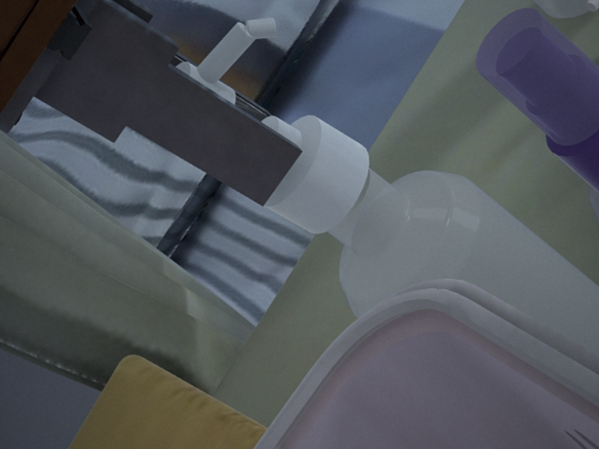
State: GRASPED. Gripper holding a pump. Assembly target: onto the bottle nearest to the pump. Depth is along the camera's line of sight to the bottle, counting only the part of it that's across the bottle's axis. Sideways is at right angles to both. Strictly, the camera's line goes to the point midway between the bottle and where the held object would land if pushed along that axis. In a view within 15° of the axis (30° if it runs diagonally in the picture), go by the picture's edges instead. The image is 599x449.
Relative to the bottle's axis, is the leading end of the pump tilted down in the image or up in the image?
Up
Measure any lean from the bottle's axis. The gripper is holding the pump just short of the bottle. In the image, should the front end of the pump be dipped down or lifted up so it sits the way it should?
down
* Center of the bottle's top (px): (378, 223)
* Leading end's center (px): (337, 189)
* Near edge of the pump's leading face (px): (356, 204)
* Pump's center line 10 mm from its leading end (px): (306, 169)
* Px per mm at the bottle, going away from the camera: 2.1
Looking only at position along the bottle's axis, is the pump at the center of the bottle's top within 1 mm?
No
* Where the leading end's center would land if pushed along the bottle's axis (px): (379, 222)
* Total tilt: 4°
